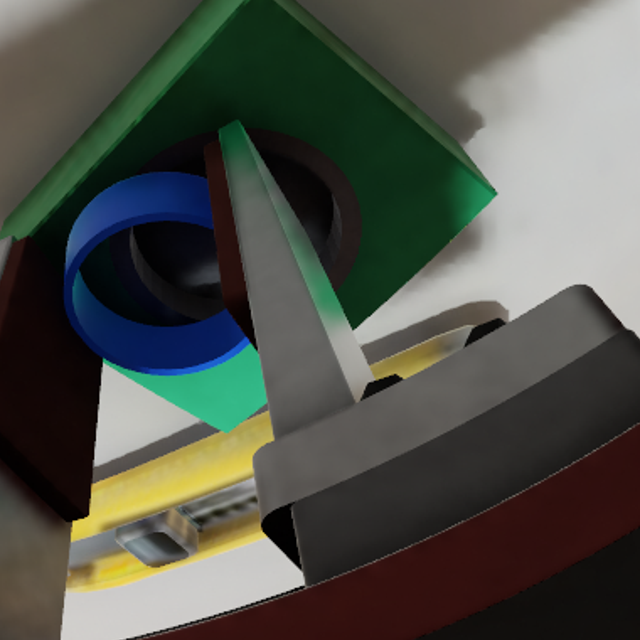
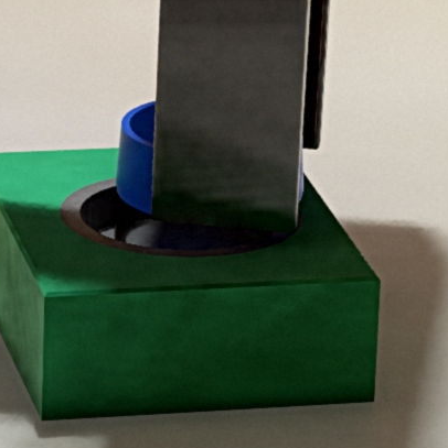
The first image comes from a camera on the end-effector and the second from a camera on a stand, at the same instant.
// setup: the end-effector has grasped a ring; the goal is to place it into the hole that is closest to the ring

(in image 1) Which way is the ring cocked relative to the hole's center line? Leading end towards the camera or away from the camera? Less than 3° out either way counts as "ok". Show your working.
Leading end at (166, 257)
10 mm back along its center line: (167, 292)
If it were straight, that would be at (167, 292)
The difference has a component of 0.4 px towards the camera
At about 5.1 px/mm, that's 0.4 / 5.1 = 0.1 mm
Its rear end leans asin(0.1 / 10) = 1° that way, so its leading end points away from the camera
So: ok
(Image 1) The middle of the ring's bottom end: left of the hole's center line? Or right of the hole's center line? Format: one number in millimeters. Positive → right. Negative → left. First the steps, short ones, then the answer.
Leading end at (166, 257), hole at (236, 242)
Gap along the axis ≈ 0.5 mm
Pushed straight in, it lands at (166, 255)
Its miss has a component of 70.9 px left
Scale that way ≈ 6.05 px/mm
Offset = 70.9 / 6.05 = 11.7 mm
So: -11.7
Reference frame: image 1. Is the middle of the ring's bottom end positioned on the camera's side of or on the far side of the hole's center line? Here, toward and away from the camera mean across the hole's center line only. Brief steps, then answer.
Image 1: leading end at (166, 257), hole at (236, 242)
Image 2: leading end at (209, 190), hole at (181, 213)
Let g be the gap along the axis, d the offset away from image 1's camera, and s the offset to the right in image 1
s ≈ -11.7 mm
In image 1 it looks 0.9 mm out along the axis: 0.54 g + 0.84 d + 0.07 s = 0.9
In image 2 it looks 4.2 mm out along the axis: 0.94 g + 0.19 d - 0.29 s = 4.2
Solving: g = 0.5 mm, d = 1.7 mm
So: Far side
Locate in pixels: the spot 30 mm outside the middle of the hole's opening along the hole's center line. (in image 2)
(186, 50)
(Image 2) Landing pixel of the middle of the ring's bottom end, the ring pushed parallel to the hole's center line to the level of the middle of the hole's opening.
(209, 193)
